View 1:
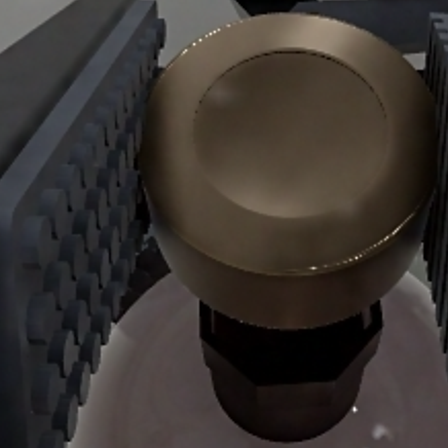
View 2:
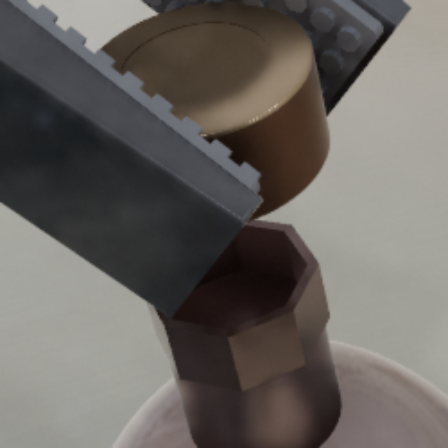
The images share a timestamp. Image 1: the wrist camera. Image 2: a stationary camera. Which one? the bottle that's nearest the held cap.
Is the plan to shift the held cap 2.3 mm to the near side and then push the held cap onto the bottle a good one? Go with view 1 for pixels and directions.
Yes. It's already straight, so go ahead.
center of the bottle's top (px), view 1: (290, 295)
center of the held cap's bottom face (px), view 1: (290, 202)
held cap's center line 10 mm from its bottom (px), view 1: (290, 154)
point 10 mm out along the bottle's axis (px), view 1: (292, 262)
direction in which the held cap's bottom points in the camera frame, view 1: [-0.03, 0.49, 0.87]
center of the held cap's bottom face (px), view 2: (216, 158)
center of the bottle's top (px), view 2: (229, 274)
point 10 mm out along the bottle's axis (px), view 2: (214, 218)
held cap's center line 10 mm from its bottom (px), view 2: (200, 94)
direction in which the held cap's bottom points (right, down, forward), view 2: [0.21, 0.80, 0.56]
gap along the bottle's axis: 20.1 mm
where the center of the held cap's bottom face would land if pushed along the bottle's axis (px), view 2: (245, 275)
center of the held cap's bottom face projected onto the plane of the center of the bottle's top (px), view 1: (287, 278)
